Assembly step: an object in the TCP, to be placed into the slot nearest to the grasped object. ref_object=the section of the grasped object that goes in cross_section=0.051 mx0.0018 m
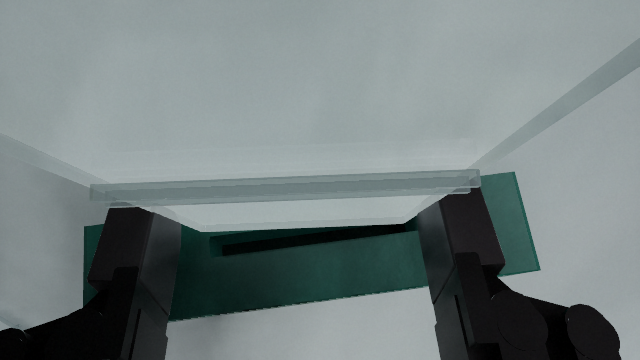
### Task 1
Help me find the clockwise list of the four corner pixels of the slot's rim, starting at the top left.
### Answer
(208, 236), (415, 209), (419, 230), (210, 257)

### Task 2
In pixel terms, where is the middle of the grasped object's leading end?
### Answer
(302, 224)

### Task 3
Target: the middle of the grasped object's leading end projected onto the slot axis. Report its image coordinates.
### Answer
(314, 230)

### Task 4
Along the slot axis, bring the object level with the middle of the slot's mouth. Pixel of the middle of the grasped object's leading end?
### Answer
(303, 227)

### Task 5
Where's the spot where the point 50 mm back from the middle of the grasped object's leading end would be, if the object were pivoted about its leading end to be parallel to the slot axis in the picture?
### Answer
(291, 161)

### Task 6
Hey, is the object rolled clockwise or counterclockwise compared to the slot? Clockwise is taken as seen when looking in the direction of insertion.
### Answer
clockwise

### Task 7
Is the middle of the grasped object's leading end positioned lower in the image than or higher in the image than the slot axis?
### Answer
higher

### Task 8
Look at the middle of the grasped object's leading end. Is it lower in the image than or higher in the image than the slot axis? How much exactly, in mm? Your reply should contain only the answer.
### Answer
higher, 1.5 mm

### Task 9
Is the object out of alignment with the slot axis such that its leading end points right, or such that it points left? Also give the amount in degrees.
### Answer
0 degrees

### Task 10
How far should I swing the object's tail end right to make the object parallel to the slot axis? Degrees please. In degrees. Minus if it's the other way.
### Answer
0

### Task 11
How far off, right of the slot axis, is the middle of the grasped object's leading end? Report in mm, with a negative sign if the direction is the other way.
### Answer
-2.9

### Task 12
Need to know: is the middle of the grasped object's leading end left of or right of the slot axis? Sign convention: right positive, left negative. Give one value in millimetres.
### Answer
-2.9

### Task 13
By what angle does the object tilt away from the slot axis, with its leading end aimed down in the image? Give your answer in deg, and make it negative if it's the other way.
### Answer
-4

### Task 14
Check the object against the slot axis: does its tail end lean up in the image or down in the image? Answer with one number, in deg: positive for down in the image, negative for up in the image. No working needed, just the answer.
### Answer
4

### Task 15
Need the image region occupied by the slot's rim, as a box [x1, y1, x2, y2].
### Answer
[208, 209, 419, 257]

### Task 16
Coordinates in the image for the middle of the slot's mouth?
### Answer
(314, 233)

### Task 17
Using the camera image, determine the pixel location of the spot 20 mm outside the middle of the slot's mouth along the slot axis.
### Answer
(313, 218)

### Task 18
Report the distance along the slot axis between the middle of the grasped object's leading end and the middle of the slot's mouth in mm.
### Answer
Unclear when looking along the axis: probably 0 to 7 mm. A look from the side would settle it.
